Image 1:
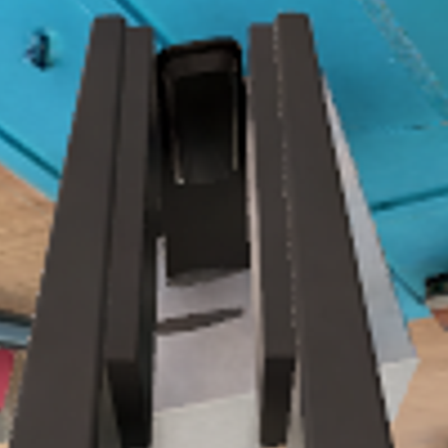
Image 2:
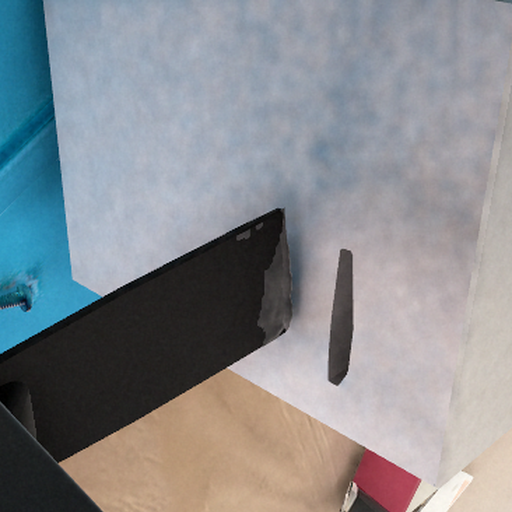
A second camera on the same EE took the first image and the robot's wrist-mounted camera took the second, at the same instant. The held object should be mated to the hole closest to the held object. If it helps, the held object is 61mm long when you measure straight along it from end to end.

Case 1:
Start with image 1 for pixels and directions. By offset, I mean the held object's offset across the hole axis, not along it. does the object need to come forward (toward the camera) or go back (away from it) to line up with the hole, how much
forward, 6.6 mm
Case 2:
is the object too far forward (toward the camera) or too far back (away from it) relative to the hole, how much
too far back, 6.6 mm
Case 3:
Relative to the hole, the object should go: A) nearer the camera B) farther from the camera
A
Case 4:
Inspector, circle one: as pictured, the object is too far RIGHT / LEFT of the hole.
Right
